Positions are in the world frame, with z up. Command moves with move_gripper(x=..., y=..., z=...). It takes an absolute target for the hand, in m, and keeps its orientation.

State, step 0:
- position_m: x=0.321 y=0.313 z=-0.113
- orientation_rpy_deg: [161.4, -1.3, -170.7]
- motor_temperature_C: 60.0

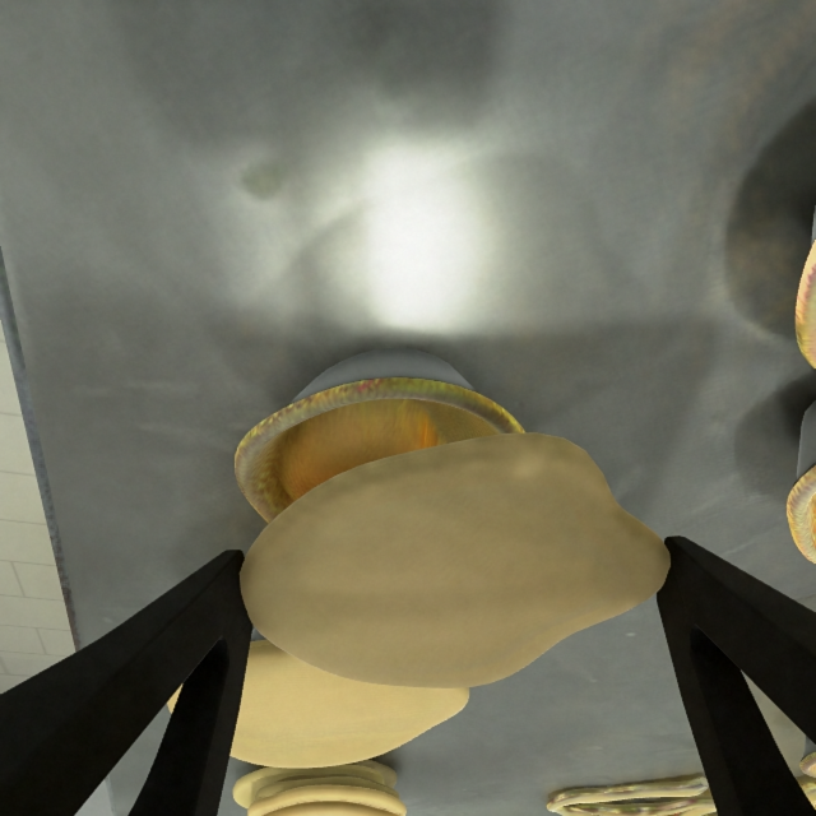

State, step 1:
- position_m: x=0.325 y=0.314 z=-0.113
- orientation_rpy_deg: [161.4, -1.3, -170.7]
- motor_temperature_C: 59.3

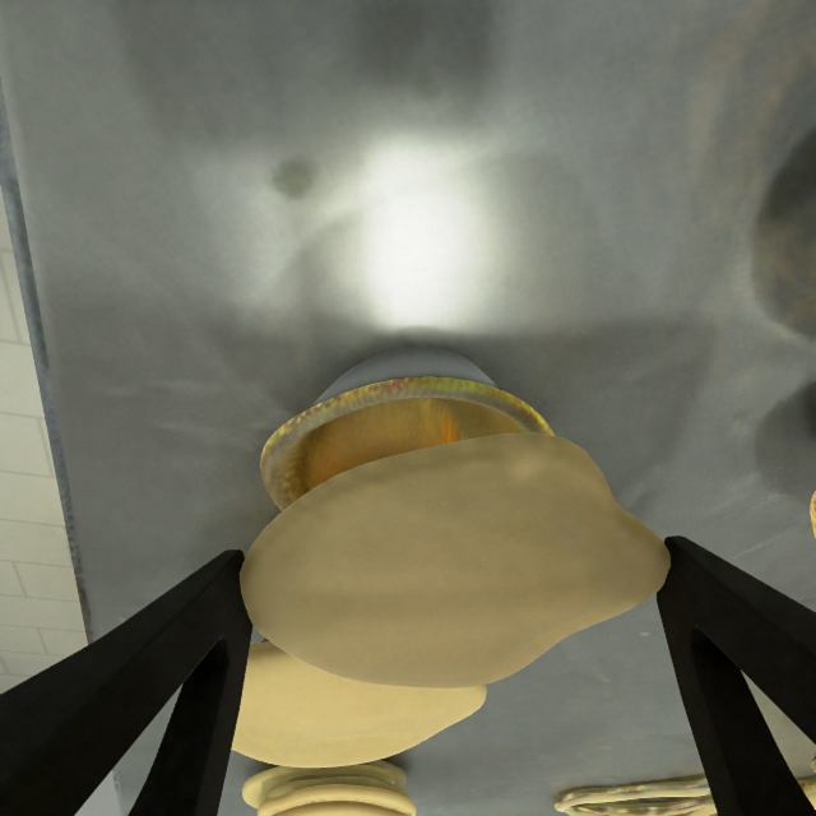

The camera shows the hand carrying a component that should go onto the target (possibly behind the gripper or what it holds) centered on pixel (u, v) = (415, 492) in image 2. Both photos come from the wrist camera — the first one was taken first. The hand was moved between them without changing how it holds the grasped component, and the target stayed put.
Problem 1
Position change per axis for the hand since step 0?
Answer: x=0.004 y=0.001 z=0.000
